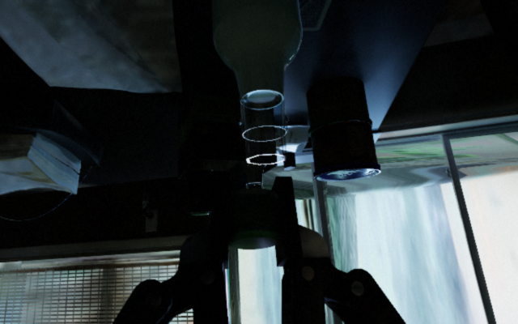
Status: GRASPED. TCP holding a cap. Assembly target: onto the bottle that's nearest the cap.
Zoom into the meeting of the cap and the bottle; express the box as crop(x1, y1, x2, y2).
crop(190, 130, 340, 280)
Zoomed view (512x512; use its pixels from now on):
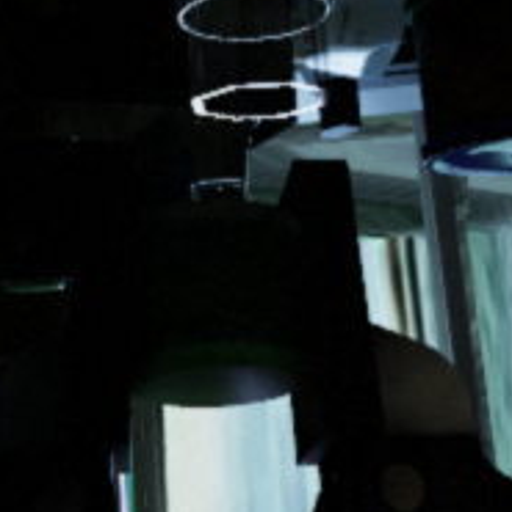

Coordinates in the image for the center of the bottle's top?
(261, 102)

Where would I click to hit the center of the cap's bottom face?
(212, 236)

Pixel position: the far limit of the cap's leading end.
(216, 270)

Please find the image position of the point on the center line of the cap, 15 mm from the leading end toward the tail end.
(217, 343)

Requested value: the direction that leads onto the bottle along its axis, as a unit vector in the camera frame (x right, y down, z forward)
[-0.06, -0.97, 0.25]

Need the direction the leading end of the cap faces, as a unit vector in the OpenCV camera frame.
[-0.06, -0.86, 0.50]

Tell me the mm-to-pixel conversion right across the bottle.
7.0

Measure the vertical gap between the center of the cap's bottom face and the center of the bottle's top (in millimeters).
18.6

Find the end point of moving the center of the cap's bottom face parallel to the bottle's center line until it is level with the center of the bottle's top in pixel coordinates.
(204, 106)

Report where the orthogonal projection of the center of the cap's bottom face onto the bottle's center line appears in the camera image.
(270, 232)

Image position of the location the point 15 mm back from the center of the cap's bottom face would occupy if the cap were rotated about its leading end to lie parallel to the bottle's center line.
(218, 348)

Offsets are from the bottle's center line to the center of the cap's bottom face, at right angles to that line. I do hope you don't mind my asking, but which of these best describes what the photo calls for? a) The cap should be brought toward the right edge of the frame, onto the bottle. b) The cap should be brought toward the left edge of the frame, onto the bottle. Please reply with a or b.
a

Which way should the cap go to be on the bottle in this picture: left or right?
right

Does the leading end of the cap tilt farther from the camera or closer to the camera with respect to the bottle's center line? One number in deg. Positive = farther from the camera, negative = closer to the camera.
+16.0

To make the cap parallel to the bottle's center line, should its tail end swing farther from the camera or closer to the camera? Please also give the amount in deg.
16.0° farther

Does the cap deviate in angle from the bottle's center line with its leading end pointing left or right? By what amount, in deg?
0.1° right
